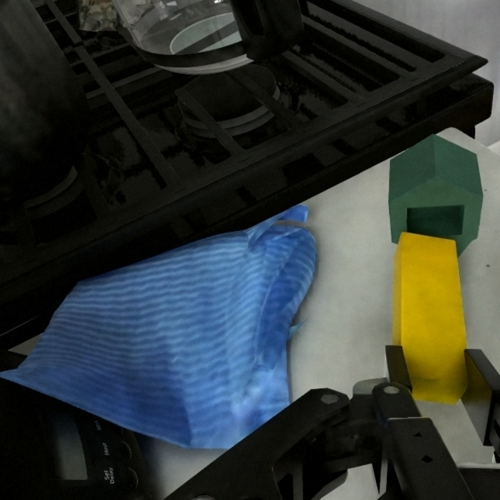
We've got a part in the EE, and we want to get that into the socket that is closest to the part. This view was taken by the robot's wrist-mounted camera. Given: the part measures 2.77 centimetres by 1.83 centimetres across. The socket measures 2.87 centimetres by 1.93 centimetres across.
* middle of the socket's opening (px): (434, 221)
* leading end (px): (423, 248)
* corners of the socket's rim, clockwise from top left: (405, 208), (464, 204), (461, 234), (407, 237)
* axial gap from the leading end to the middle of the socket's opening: 11.8 mm
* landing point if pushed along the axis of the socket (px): (423, 233)

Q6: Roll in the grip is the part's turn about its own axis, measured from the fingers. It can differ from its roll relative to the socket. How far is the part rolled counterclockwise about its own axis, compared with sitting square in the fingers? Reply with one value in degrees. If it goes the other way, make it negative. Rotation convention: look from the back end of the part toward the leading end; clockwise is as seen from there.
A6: -7

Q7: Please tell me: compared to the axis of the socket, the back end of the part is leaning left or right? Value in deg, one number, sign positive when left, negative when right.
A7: 0

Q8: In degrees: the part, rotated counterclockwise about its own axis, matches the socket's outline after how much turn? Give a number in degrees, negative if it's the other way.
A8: 16

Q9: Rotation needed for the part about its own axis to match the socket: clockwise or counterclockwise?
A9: counterclockwise

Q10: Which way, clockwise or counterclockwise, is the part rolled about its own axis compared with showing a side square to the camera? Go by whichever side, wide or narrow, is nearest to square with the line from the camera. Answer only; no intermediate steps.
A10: clockwise

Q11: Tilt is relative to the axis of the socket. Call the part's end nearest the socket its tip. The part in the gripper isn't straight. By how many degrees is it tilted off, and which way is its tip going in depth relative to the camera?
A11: 3°, tip away from the camera

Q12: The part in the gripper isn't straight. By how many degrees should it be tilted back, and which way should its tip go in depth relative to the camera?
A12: 3°, tip toward the camera

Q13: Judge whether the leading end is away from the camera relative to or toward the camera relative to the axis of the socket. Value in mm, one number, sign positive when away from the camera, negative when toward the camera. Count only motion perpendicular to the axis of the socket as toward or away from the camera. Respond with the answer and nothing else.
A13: 7.0

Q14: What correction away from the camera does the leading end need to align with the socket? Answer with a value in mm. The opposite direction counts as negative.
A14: -7.0

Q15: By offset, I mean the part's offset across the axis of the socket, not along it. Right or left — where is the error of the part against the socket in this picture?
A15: Left
